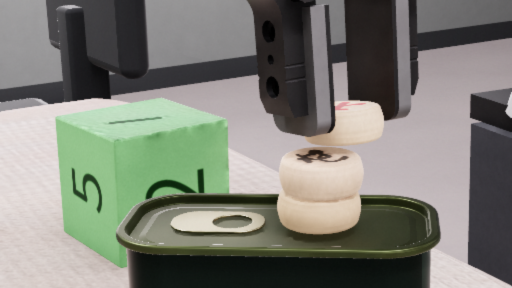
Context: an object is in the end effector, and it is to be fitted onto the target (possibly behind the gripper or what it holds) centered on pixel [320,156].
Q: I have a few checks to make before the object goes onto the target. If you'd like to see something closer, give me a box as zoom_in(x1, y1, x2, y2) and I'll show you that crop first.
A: zoom_in(250, 50, 440, 240)
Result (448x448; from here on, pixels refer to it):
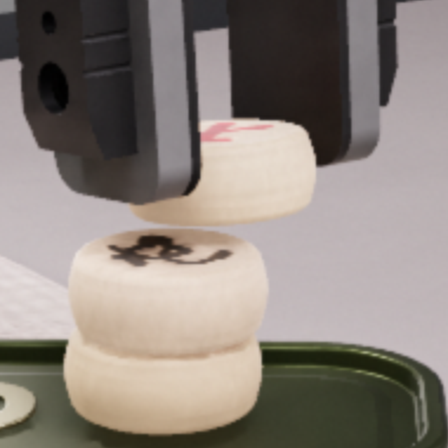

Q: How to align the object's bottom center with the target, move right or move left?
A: left

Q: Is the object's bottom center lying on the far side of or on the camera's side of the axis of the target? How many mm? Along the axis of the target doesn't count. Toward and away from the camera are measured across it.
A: 12.3 mm to the far side

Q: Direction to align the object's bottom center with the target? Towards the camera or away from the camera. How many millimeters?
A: 12.3 mm towards

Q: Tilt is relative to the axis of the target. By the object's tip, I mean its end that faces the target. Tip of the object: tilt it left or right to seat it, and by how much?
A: Left by 2.5°

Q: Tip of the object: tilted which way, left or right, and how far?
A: 2.5° to the right

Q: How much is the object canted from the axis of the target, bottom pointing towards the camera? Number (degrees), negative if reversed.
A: 4.3

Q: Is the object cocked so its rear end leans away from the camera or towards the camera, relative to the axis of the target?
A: away

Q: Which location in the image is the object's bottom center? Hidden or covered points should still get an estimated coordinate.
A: (220, 210)

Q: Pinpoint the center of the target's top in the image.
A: (167, 250)

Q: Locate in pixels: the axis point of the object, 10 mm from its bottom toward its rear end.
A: (216, 133)

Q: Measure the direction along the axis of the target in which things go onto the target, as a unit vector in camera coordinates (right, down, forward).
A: [0.03, 0.96, 0.27]

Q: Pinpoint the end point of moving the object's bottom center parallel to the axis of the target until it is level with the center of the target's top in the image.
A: (220, 223)

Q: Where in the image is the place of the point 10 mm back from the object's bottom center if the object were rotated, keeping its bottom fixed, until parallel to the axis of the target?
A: (219, 134)

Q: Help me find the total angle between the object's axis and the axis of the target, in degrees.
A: 5.0
